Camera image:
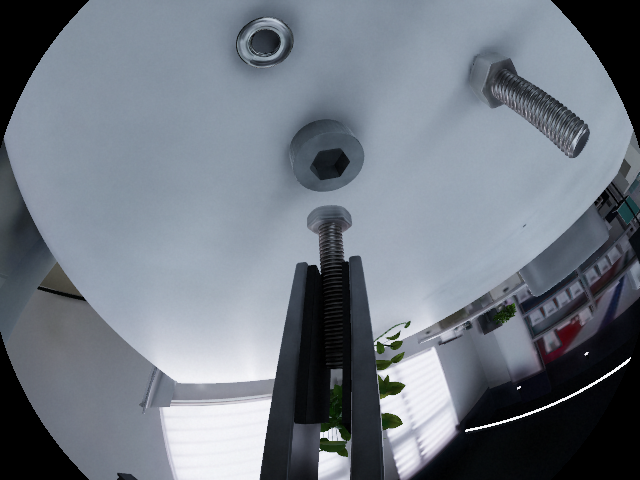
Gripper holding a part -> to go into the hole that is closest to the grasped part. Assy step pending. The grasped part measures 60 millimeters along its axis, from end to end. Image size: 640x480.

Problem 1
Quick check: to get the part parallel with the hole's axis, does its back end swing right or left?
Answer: right

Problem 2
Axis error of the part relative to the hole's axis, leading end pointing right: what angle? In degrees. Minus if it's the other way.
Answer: +14

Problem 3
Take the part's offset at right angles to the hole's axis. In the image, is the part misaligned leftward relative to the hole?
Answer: Yes

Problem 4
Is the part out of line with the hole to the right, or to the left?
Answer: left

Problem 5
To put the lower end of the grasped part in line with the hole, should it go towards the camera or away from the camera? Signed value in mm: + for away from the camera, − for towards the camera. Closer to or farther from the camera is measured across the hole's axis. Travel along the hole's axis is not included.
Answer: -7

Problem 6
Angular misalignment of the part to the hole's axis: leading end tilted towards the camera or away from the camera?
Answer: towards

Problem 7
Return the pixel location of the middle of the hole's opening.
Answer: (330, 164)

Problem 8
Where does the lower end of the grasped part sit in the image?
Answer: (329, 215)

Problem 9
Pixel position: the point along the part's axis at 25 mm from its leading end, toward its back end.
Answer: (333, 273)

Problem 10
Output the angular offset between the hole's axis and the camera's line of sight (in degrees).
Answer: 39

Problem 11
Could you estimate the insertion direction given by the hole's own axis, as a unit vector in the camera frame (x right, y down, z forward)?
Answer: [-0.23, -0.79, 0.56]

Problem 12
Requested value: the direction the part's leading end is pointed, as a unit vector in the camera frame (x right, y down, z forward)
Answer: [-0.05, -0.92, 0.39]

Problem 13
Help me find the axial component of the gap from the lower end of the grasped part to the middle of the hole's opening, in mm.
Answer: 22

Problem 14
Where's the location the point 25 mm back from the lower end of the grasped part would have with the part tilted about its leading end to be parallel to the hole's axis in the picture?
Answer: (346, 266)

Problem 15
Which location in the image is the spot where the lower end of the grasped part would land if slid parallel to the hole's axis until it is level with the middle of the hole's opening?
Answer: (317, 181)
